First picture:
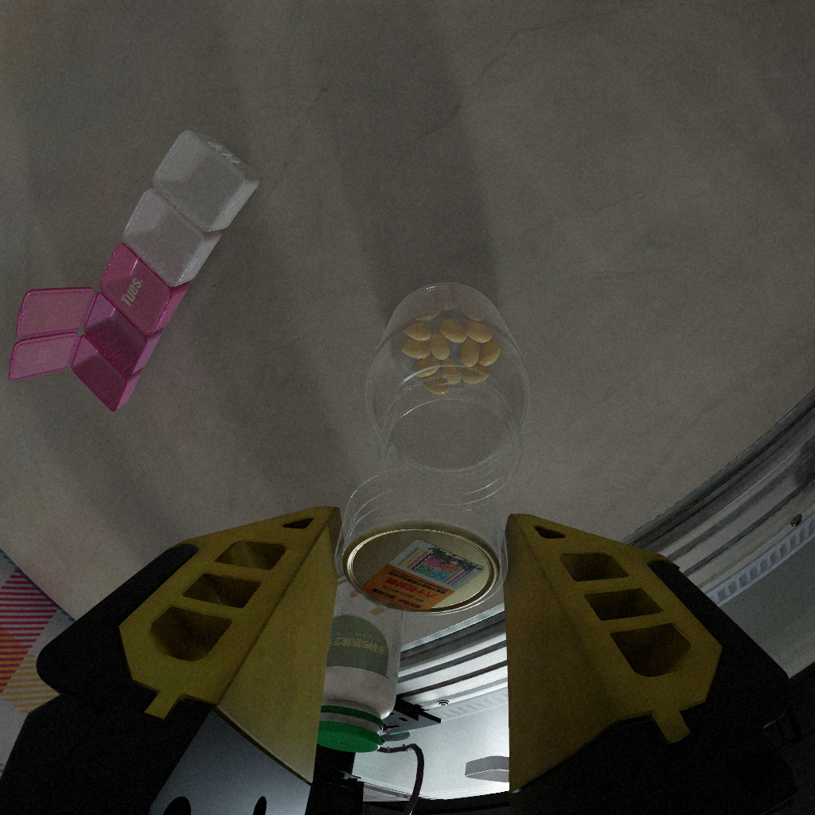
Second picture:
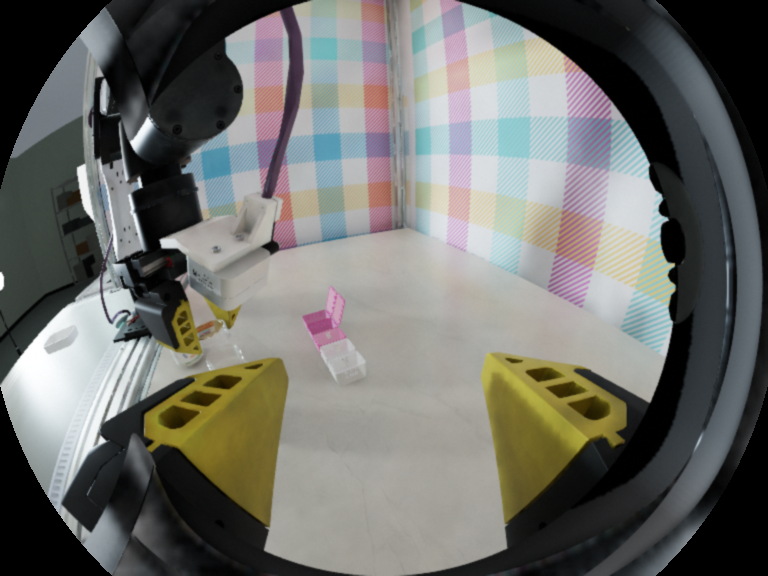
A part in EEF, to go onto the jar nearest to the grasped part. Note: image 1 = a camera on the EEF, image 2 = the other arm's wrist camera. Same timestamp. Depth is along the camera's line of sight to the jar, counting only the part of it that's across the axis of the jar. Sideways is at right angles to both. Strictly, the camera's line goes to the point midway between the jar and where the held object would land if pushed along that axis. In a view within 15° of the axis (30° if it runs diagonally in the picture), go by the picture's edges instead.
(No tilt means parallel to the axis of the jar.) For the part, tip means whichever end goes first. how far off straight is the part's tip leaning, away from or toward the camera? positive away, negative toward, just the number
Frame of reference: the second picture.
-5°

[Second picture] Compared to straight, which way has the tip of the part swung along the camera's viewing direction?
Toward the camera

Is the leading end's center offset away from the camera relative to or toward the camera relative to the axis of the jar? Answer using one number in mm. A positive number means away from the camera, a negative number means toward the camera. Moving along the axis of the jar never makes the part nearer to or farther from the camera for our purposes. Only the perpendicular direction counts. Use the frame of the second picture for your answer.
18.1

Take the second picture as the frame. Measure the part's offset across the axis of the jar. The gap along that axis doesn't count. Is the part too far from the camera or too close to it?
Too far from the camera, by 18.1 mm.

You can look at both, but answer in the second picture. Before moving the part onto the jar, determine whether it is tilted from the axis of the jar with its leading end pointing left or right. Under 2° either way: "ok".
Right

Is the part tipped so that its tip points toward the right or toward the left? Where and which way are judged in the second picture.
Its tip points toward the right.

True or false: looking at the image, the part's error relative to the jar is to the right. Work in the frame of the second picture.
False

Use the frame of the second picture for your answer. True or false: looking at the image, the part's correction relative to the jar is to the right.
True
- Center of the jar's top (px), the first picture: (449, 458)
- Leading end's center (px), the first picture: (423, 525)
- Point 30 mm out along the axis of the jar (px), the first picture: (450, 555)
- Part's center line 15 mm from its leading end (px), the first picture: (420, 575)
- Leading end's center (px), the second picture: (212, 342)
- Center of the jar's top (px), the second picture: (222, 353)
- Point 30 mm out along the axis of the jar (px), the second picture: (210, 325)
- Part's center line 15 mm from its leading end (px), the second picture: (206, 329)
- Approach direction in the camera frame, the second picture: [0.04, 0.89, 0.45]
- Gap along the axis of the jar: 3.7 mm
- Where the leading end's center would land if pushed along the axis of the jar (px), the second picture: (214, 346)
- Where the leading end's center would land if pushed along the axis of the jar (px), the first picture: (424, 515)
